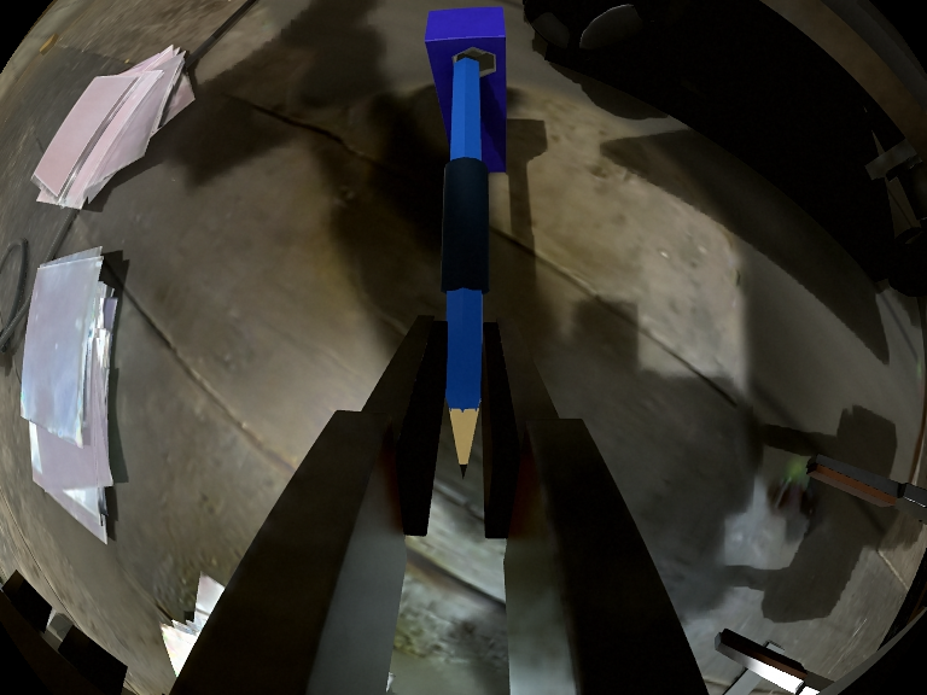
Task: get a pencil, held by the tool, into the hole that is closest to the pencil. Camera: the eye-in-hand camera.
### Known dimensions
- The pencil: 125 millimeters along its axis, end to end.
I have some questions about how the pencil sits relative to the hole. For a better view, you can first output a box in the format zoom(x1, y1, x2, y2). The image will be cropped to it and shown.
zoom(390, 20, 520, 150)
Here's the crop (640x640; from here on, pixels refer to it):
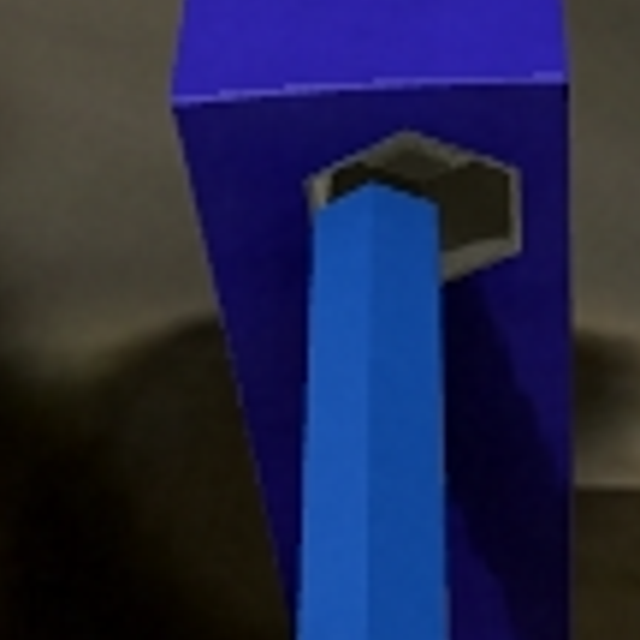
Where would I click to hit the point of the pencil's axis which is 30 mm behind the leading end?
[375, 540]
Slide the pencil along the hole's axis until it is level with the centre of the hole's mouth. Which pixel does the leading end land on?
[378, 220]
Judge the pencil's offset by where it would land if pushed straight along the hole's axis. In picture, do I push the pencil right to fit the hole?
Yes
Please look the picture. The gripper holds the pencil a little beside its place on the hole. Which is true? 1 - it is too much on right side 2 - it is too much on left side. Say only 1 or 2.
2
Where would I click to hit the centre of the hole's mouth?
[415, 214]
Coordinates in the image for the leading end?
[378, 232]
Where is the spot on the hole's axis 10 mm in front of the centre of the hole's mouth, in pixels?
[414, 304]
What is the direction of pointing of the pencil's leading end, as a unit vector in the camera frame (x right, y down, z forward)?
[0.01, -0.99, 0.13]
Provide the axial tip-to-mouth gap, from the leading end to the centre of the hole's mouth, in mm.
1.4 mm
